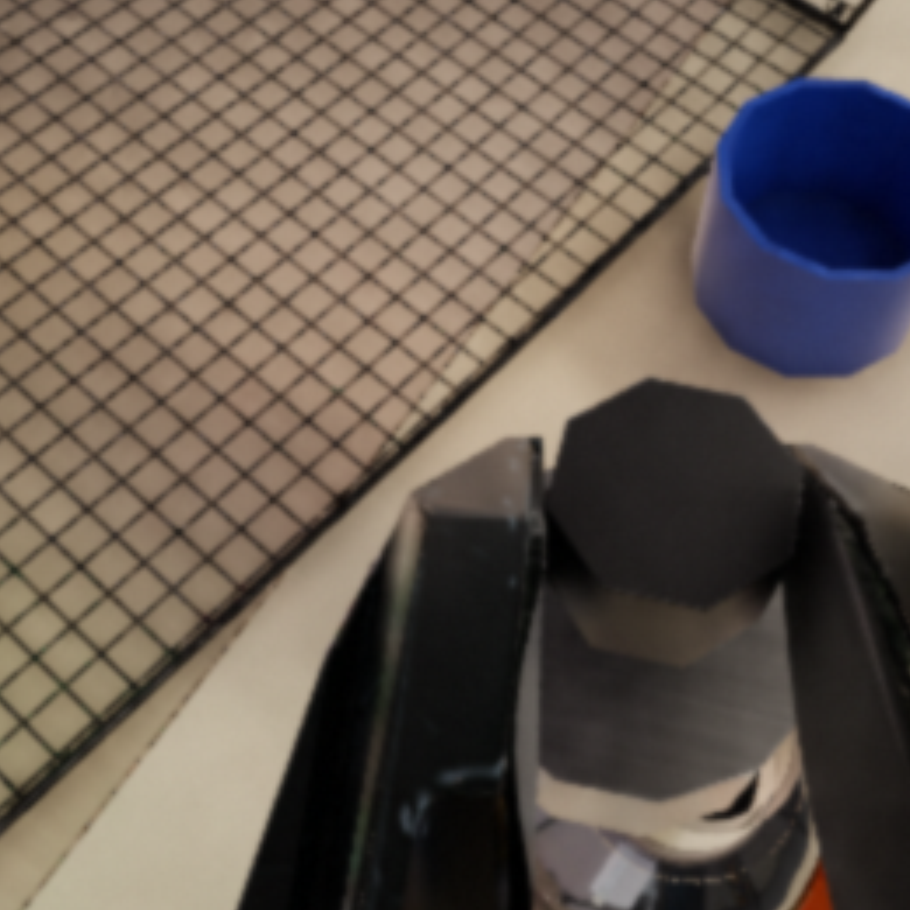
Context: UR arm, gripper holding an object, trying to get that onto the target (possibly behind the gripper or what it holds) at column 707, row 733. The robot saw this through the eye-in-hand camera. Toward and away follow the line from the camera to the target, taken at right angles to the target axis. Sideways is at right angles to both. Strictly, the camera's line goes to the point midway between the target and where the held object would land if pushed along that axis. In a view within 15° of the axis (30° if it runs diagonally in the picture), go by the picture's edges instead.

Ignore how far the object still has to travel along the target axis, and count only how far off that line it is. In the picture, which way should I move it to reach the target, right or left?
right

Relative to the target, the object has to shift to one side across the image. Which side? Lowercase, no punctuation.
right
